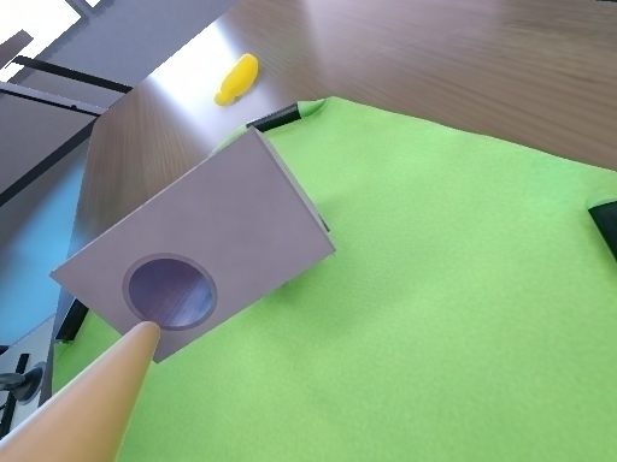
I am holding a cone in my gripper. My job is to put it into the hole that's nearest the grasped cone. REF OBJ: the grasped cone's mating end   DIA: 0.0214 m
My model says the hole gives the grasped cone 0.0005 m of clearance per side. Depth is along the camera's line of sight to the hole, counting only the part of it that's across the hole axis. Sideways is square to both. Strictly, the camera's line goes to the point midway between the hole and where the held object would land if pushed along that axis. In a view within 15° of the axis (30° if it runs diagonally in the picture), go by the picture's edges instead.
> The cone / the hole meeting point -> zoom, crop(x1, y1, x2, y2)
crop(0, 132, 330, 462)
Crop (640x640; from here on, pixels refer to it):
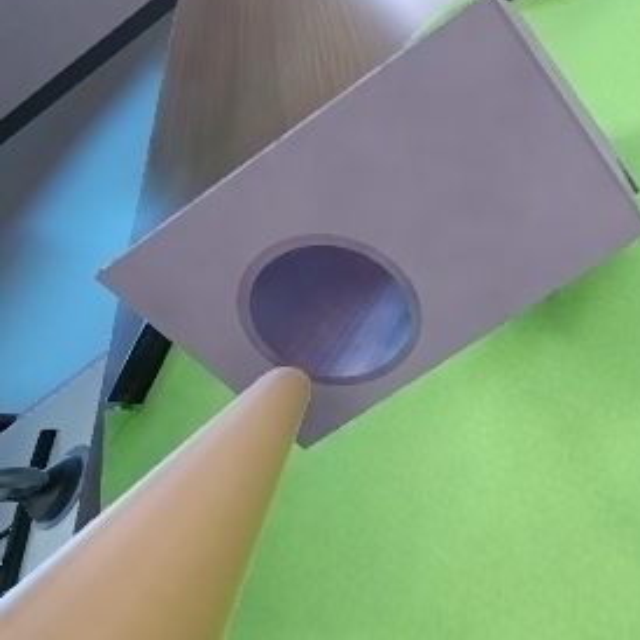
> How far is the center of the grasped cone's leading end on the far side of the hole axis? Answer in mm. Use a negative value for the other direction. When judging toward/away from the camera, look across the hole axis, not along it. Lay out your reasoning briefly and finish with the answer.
Leading end at [296, 372], hole at [331, 314]
Gap along the axis ≈ 10.1 mm
Pushed straight in, it lands at [331, 326]
Its miss has a component of 11.2 px away from the camera
Scale that way ≈ 5.9 px/mm
Offset = 11.2 / 5.9 = 1.9 mm
Answer: 1.9
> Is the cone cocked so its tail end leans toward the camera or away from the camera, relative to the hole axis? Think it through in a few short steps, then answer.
If it were straight, the cone would be seen about 45° from end-on
It's seen about 57° from end-on
Its tail end leans 57 - 45 = 12° away from the camera, so its leading end points toward the camera
Answer: away
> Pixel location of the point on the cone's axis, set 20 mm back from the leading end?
[169, 552]
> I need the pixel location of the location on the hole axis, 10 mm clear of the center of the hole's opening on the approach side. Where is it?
[296, 358]
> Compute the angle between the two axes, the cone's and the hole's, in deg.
11°
